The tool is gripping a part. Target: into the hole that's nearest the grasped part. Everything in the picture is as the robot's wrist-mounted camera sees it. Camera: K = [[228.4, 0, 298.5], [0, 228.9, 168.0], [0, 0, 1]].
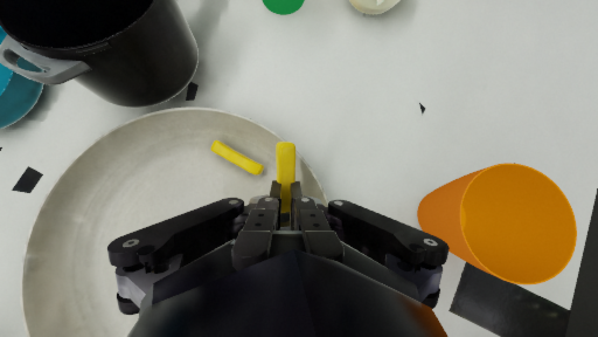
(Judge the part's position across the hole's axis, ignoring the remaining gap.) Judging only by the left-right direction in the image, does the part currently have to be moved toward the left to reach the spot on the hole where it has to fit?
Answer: Yes
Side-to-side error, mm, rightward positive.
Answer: 3.4 mm
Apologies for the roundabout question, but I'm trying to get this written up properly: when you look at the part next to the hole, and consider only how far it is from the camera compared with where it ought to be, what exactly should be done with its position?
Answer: Move it closer to the camera
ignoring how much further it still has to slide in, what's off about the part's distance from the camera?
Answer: it's too far
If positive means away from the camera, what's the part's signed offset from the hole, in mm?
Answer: +7.8 mm
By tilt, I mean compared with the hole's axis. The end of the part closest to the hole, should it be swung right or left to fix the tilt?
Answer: It should be swung right.
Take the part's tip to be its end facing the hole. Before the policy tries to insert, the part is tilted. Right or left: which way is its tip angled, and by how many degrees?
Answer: Left, 6 degrees
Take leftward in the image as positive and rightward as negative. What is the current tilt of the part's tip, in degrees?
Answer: 6°
